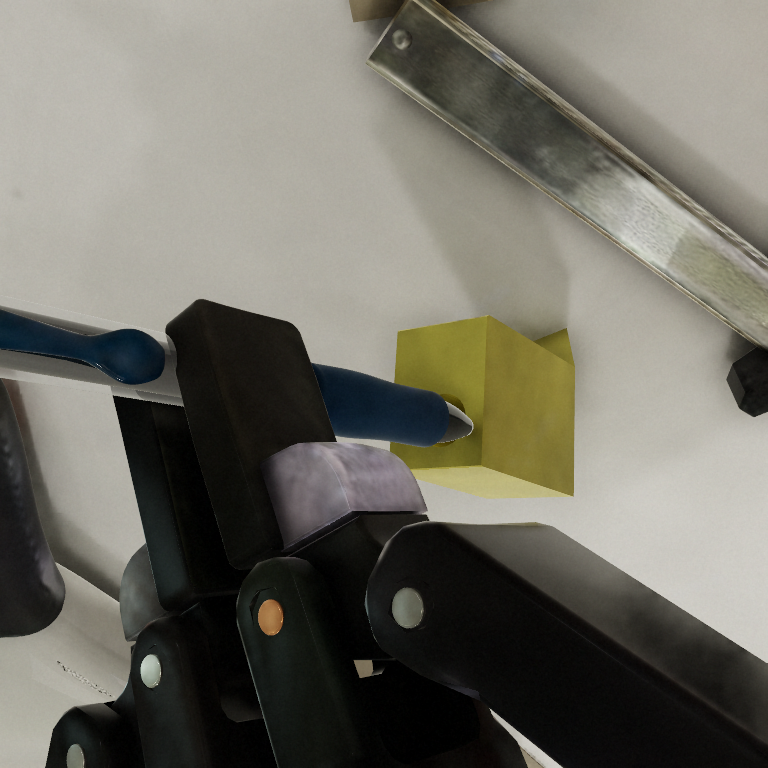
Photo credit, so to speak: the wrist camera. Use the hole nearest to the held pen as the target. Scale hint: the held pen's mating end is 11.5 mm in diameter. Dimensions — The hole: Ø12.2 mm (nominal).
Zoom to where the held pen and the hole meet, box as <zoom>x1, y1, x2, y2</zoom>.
<zoom>360, 350, 570, 560</zoom>
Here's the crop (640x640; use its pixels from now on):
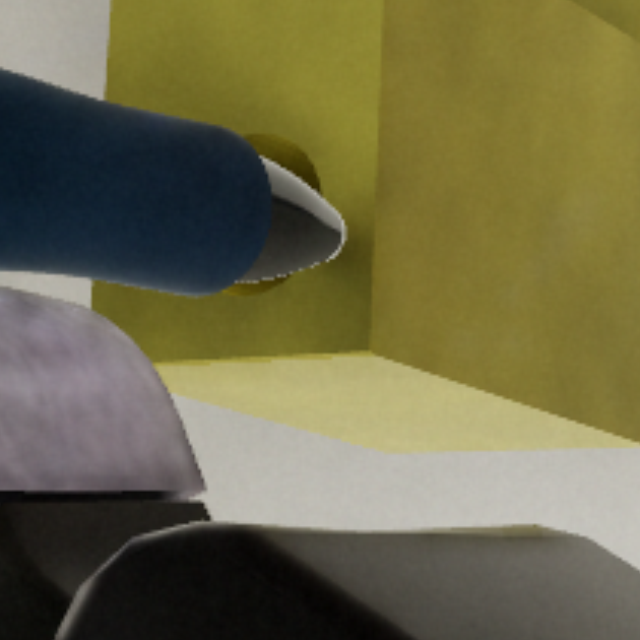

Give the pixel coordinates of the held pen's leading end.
[322, 234]

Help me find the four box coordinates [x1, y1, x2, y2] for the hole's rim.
[182, 132, 322, 296]

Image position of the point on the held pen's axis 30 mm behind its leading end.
[71, 184]

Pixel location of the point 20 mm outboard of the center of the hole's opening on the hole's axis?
[87, 151]

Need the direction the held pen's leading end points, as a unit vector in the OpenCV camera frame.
[0.59, 0.14, 0.79]

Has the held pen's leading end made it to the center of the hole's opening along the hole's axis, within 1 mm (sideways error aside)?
Yes

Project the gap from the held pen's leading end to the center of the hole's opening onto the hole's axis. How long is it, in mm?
1 mm

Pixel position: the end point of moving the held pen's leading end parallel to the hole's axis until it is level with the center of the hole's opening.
[329, 236]

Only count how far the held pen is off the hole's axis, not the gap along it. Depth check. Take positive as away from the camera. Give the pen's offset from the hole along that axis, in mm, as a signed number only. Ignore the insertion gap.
-7

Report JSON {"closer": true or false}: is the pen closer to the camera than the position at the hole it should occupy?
{"closer": true}

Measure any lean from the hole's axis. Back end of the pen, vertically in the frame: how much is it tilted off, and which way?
5°, down

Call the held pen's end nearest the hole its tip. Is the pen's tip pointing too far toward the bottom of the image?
No

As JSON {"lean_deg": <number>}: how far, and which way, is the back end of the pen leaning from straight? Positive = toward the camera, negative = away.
{"lean_deg": 3}

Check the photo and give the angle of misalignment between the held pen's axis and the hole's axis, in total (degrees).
6 deg
